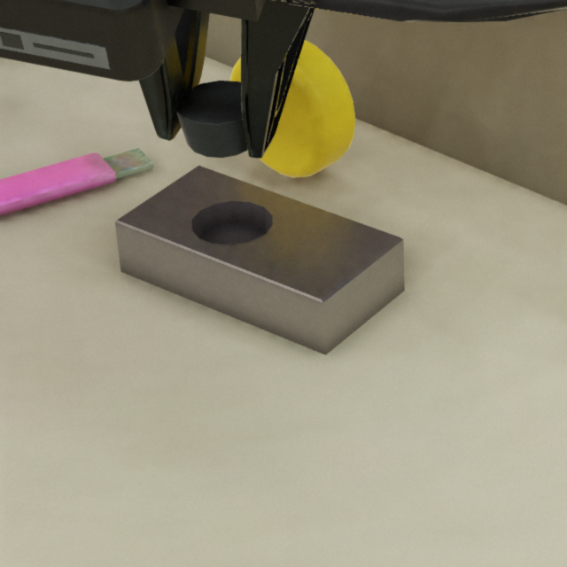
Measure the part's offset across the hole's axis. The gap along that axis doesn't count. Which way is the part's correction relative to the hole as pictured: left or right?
Right

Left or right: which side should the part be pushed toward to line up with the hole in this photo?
right

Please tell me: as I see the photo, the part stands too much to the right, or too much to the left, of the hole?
Too much to the left

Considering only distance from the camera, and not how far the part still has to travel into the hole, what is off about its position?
It is too far from the camera

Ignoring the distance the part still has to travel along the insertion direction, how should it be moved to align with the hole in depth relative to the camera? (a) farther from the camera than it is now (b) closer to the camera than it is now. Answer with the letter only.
b

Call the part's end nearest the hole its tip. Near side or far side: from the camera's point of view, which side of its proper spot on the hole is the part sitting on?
Far side
